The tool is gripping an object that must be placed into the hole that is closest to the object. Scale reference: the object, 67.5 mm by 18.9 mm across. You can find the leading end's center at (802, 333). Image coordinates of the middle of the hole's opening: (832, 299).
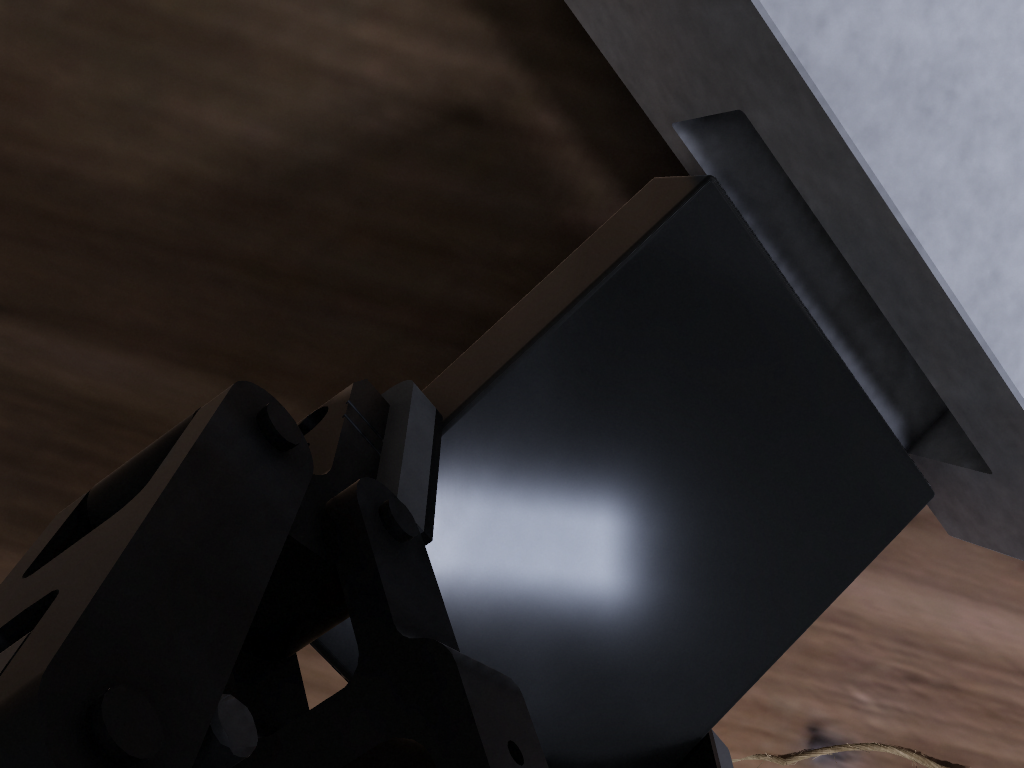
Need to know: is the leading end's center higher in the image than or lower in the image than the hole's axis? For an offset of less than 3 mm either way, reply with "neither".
neither

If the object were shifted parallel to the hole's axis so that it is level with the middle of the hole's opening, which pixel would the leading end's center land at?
(818, 317)

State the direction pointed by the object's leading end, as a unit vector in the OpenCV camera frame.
[0.72, -0.67, 0.17]

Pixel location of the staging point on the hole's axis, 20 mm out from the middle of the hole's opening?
(743, 385)

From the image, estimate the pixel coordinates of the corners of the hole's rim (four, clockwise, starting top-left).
(670, 123), (741, 108), (994, 475), (905, 452)

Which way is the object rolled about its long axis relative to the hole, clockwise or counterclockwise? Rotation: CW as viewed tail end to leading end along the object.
Clockwise

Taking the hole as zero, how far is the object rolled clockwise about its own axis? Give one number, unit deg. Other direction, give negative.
+2

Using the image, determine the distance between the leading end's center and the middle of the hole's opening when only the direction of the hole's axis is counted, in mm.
3.8

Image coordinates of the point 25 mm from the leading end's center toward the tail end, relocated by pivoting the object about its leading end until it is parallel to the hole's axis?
(694, 437)

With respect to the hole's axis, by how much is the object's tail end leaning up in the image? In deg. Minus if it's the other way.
0

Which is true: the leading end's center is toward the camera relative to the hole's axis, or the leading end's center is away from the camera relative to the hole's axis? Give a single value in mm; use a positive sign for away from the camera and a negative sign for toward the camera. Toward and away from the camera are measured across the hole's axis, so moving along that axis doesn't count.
+9.2

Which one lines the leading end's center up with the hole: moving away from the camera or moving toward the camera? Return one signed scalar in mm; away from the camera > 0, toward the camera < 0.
-9.2

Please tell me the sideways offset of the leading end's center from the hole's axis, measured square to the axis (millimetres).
9.2
